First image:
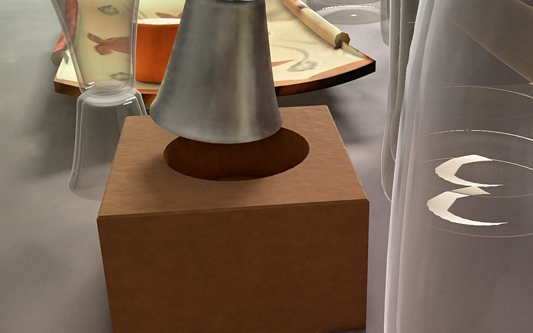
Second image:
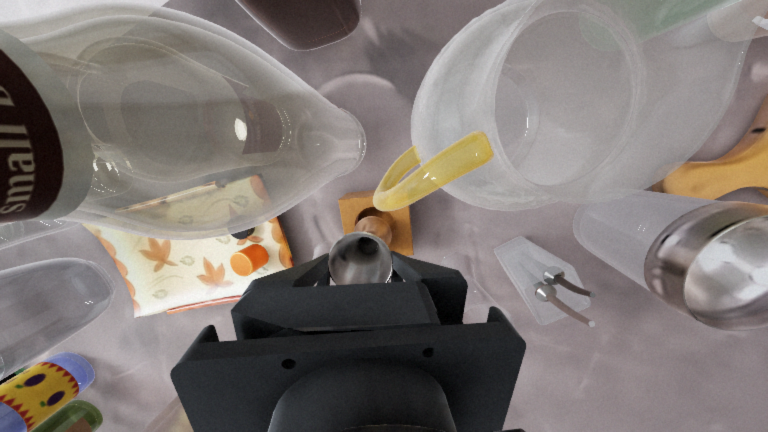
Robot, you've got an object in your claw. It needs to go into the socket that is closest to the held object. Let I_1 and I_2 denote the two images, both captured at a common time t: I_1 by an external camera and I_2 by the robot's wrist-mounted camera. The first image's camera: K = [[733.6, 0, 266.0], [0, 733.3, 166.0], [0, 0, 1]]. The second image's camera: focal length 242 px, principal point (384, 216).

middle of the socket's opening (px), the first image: (236, 149)
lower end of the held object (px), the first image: (216, 116)
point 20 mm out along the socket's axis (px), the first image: (232, 85)
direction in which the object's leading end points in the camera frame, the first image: [-0.11, 0.88, 0.46]
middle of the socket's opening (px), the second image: (374, 226)
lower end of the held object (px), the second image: (372, 234)
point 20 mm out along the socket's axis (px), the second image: (372, 233)
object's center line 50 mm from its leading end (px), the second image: (366, 248)
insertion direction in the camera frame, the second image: [0.08, -0.28, 0.96]
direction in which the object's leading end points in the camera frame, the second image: [0.04, -0.14, 0.99]
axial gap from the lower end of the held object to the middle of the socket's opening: 1.02 cm
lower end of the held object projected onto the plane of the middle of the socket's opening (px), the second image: (373, 231)
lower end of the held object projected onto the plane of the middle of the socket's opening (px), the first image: (218, 147)

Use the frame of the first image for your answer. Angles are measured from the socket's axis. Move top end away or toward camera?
away

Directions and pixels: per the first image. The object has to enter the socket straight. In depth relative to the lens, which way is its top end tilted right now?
Toward the lens

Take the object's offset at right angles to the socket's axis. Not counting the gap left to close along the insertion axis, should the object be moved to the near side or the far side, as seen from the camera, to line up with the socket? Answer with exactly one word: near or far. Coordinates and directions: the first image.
near

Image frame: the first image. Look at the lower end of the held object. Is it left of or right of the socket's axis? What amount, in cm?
left, 0.53 cm

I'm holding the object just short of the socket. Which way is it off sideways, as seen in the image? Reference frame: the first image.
Left.

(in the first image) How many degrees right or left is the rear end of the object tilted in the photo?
8° right.
